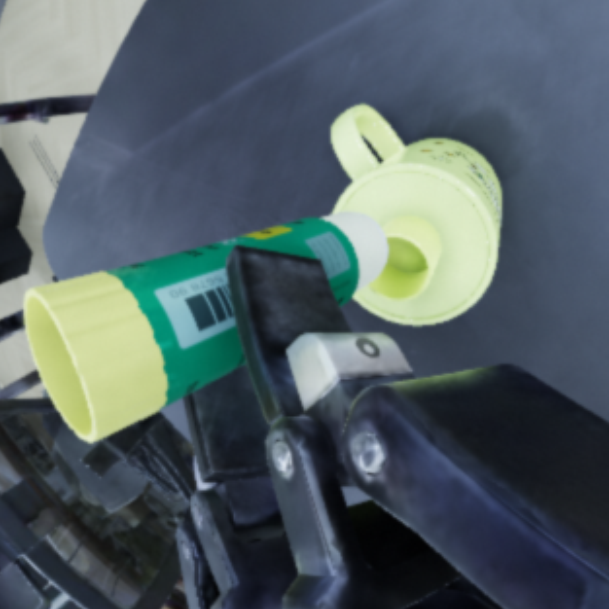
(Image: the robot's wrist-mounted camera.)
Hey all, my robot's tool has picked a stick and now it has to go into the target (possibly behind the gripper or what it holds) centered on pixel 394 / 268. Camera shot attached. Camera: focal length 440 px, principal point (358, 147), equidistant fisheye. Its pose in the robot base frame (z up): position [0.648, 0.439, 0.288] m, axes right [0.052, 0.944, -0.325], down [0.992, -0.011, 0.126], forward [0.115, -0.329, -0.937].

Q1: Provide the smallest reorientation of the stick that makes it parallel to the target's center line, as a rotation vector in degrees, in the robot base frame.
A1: [-11, 5, 0]
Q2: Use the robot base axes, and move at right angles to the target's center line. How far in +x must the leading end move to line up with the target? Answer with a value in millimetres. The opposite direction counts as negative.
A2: 17.8
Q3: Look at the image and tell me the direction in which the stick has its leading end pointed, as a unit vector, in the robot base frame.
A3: [0.09, 0.18, -0.98]
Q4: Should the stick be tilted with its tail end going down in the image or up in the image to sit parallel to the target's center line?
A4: down
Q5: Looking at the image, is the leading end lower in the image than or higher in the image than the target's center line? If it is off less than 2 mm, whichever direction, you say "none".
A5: higher
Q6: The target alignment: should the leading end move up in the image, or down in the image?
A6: down
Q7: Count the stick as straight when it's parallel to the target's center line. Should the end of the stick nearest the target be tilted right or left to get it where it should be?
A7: left
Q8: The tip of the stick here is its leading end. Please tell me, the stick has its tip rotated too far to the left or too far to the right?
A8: Too far to the right.
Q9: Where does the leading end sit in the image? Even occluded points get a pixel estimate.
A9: (357, 246)
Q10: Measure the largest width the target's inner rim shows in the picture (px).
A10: 66 px
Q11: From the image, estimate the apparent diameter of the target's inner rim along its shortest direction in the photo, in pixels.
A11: 60 px
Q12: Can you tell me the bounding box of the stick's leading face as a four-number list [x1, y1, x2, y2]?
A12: [328, 212, 389, 279]
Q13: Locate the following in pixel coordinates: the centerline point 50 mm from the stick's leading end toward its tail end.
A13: (263, 287)
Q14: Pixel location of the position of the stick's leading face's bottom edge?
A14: (356, 278)
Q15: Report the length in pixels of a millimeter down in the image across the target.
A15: 2.2
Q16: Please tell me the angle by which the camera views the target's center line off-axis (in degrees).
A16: 27 degrees
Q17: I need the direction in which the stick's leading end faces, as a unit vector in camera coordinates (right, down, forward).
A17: [0.50, -0.04, 0.87]
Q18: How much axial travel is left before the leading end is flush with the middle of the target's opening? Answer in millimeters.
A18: 23.7 mm
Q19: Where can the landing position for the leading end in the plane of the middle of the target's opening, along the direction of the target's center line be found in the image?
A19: (376, 226)
